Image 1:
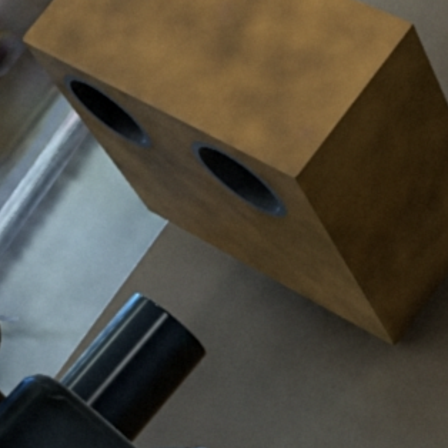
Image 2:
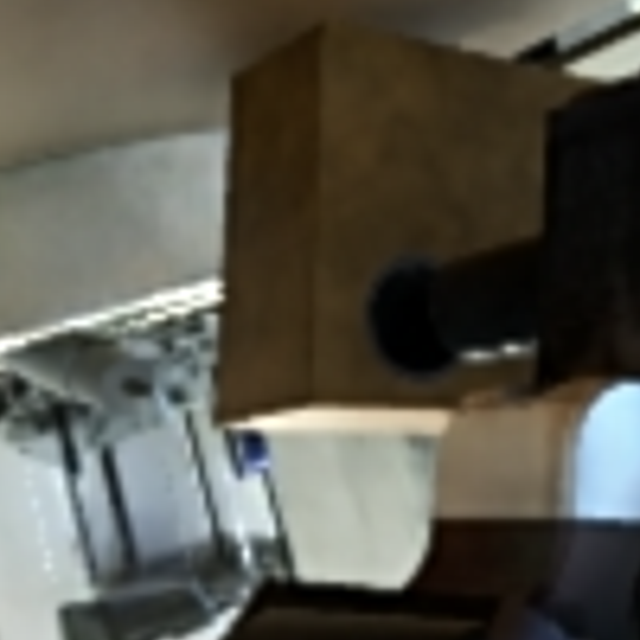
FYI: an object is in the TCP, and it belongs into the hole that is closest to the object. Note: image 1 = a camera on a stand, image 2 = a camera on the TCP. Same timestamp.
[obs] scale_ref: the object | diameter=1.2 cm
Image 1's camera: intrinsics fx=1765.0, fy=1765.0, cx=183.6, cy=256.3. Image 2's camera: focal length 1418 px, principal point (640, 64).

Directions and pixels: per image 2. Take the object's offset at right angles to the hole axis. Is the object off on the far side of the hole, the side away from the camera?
No

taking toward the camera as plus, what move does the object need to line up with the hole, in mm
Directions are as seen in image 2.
-7.6 mm

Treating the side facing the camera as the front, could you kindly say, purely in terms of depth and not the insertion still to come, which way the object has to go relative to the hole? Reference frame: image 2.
Toward the back

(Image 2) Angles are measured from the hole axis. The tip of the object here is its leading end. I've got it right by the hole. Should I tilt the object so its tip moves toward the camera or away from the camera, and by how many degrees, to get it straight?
Tip away from the camera, 2.9°

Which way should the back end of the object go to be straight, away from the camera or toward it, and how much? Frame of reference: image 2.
Toward the camera, 2.9 degrees.

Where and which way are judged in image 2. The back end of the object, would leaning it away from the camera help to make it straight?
No

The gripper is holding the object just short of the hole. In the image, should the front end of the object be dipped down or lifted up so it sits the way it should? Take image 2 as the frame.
down

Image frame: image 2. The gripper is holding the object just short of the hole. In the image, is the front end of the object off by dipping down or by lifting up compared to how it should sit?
up
